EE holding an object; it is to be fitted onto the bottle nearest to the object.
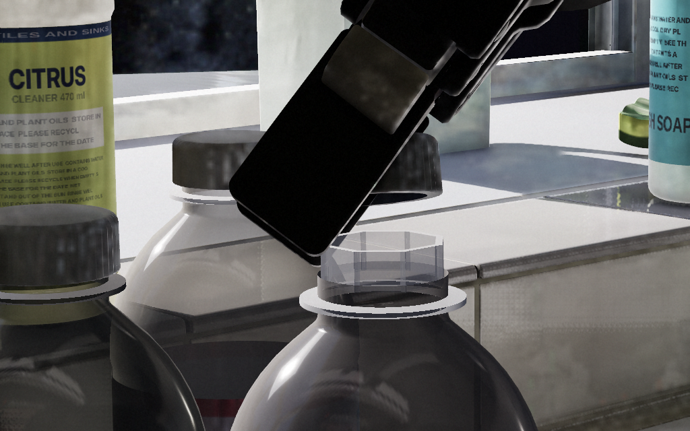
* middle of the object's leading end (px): (364, 200)
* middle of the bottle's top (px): (382, 240)
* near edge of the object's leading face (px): (363, 192)
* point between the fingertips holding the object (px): (273, 232)
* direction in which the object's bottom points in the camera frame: [0.07, 0.99, -0.08]
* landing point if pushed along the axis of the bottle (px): (365, 236)
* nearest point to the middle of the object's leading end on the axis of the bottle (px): (382, 203)
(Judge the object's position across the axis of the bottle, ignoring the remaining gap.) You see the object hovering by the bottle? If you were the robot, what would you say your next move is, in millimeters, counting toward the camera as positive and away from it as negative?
+3.9 mm
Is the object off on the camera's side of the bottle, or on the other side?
the other side
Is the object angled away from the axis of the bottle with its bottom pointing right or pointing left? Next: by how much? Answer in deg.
3.7° right
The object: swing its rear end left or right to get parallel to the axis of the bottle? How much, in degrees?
3.7° right
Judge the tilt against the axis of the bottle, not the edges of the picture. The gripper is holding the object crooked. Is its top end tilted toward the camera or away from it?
away
